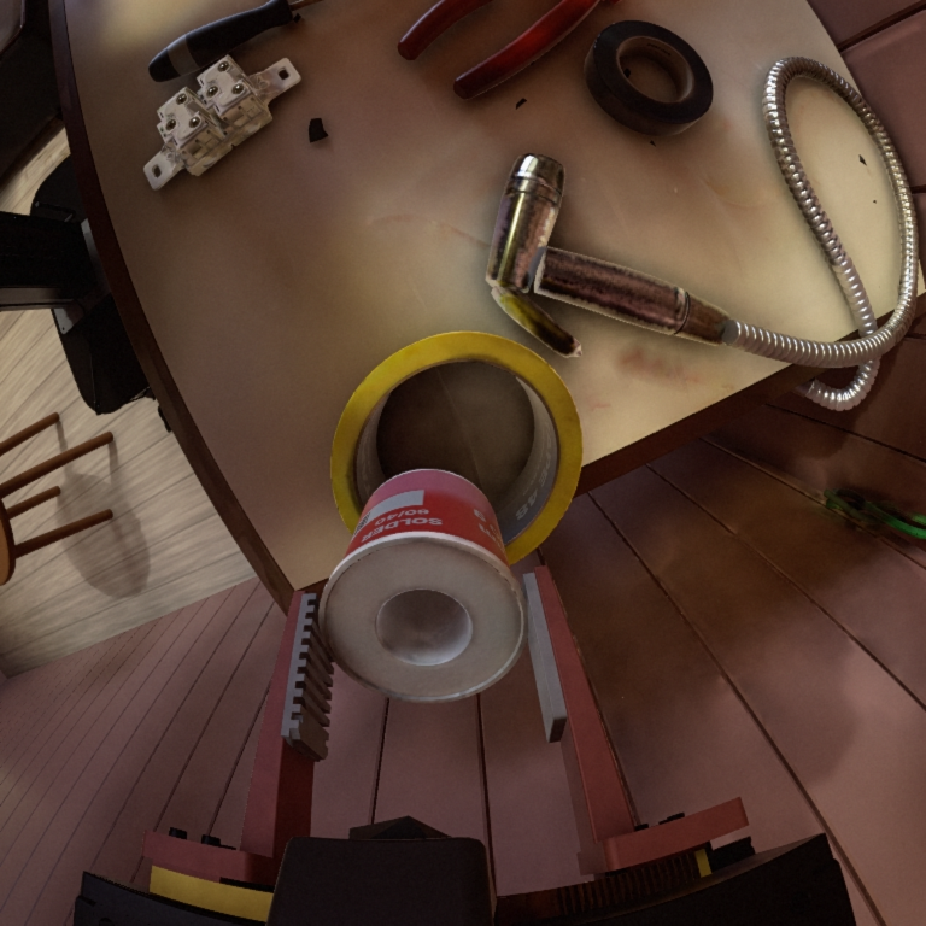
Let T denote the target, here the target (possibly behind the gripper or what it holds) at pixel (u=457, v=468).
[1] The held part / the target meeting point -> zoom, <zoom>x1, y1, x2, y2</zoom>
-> <zoom>250, 340, 690, 780</zoom>
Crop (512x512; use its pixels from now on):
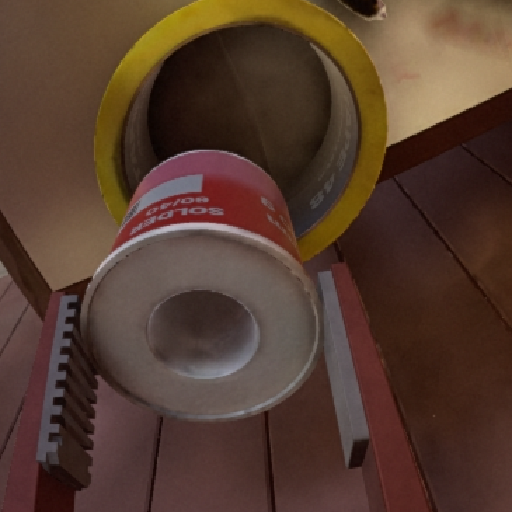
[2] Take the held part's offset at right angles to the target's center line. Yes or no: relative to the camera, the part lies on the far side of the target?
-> Yes
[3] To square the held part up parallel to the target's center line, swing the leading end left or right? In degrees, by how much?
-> Right, 1°
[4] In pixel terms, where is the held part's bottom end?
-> [208, 226]
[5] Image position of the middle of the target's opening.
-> [241, 149]
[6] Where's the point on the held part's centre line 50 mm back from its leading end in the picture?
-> [203, 317]
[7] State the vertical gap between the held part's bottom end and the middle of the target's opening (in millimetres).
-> 11.9 mm
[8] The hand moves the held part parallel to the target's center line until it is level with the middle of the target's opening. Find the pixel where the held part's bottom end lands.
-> [209, 211]
